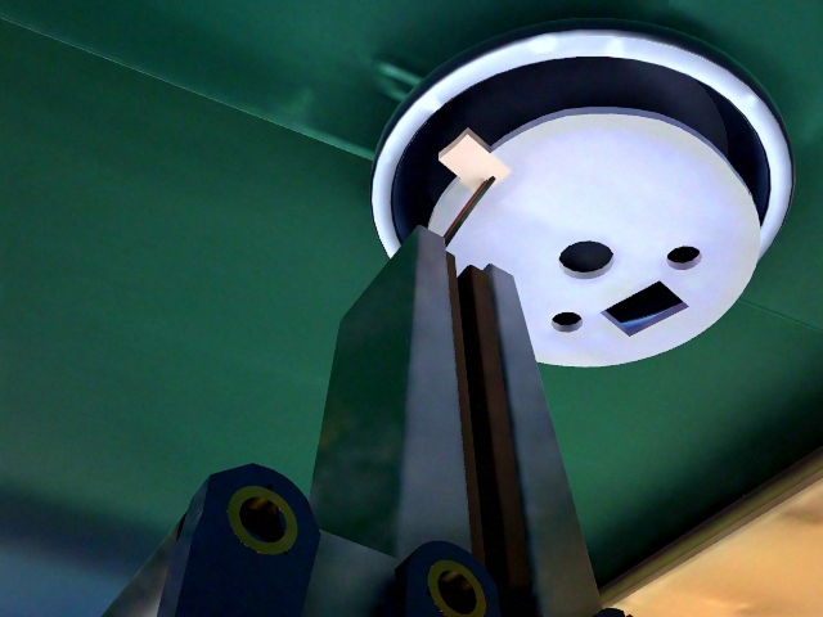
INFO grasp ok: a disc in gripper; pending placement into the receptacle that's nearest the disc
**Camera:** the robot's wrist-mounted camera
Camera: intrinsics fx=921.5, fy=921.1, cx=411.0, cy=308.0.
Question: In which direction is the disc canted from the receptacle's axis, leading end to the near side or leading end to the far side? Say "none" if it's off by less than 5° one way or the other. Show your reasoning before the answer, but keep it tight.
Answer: If it were straight, the disc would be seen about 46° from end-on
It's seen about 45° from end-on
Its rear end leans 46 - 45 = 1° to the near side, so its leading end points to the far side
=> none

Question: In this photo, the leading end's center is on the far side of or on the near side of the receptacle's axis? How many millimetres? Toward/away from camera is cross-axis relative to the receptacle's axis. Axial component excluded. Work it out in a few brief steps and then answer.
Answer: Leading end at (575, 248), receptacle at (575, 212)
Gap along the axis ≈ 3.6 mm
Pushed straight in, it lands at (574, 232)
Its miss has a component of 19.9 px to the far side
Scale that way ≈ 4.39 px/mm
Offset = 19.9 / 4.39 = 4.5 mm
=> Far side, 4.5 mm
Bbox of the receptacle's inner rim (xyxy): [394, 56, 765, 327]
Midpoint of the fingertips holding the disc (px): (425, 312)
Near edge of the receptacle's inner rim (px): (565, 56)
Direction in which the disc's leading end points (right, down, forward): [0.07, -0.75, 0.66]
